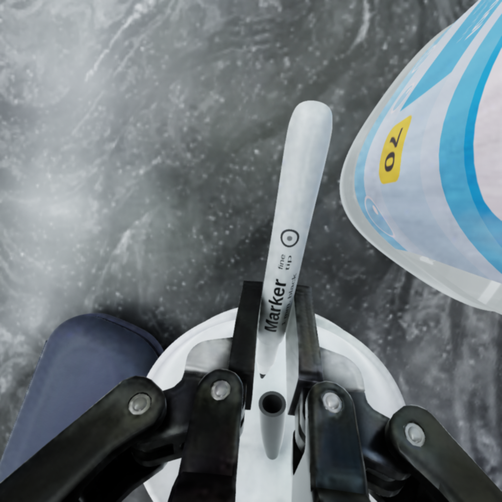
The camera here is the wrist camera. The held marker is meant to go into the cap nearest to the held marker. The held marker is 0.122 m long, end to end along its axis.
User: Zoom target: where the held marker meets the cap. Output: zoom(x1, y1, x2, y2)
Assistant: zoom(210, 330, 320, 440)
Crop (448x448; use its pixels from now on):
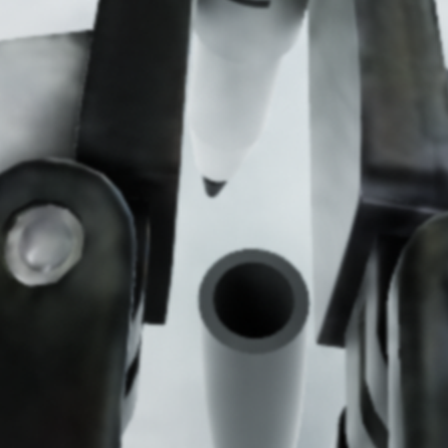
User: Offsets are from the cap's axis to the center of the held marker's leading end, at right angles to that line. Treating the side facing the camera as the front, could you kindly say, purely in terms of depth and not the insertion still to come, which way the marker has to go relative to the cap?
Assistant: Toward the front
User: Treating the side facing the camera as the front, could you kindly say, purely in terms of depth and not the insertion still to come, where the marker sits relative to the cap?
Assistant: Behind it
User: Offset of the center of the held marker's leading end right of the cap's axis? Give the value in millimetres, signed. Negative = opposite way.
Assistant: -4.6
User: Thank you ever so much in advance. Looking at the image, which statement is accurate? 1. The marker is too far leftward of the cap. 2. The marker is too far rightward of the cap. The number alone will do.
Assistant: 1
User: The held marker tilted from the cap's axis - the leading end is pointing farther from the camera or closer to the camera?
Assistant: farther
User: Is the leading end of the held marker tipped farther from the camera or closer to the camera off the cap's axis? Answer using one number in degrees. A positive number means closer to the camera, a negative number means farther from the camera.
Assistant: -7
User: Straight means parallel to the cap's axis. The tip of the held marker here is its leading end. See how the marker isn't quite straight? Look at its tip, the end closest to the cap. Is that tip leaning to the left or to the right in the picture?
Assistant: Left
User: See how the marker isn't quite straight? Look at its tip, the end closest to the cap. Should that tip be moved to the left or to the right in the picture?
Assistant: Right
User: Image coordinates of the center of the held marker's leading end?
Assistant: (211, 193)
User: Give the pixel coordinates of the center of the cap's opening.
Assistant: (253, 299)
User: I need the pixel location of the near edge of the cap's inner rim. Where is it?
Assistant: (254, 339)
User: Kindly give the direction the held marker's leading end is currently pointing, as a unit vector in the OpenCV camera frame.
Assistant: [-0.07, 0.74, 0.67]
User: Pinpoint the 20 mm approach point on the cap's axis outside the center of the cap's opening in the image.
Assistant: (253, 194)
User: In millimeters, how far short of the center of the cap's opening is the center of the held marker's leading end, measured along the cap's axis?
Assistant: 13.3 mm
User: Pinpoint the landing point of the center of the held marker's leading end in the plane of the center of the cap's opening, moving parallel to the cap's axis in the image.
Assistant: (213, 261)
